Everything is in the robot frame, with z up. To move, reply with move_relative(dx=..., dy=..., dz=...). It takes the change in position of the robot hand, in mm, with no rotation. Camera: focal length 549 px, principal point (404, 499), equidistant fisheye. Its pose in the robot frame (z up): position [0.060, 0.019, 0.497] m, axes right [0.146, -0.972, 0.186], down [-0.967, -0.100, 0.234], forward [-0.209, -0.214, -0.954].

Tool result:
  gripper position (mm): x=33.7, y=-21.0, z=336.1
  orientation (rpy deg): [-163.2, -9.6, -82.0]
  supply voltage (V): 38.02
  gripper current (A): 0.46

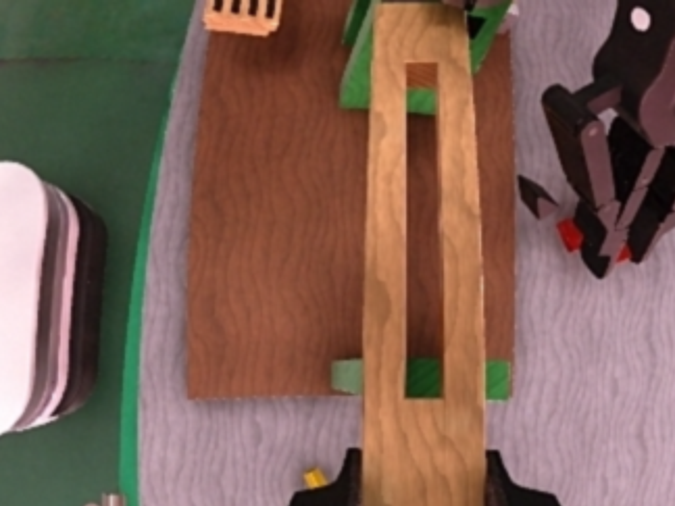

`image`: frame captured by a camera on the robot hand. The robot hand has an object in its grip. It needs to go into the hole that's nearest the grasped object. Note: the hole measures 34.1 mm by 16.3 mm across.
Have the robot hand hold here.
move_relative(dx=0.0, dy=0.0, dz=0.0)
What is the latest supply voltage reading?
38.02 V
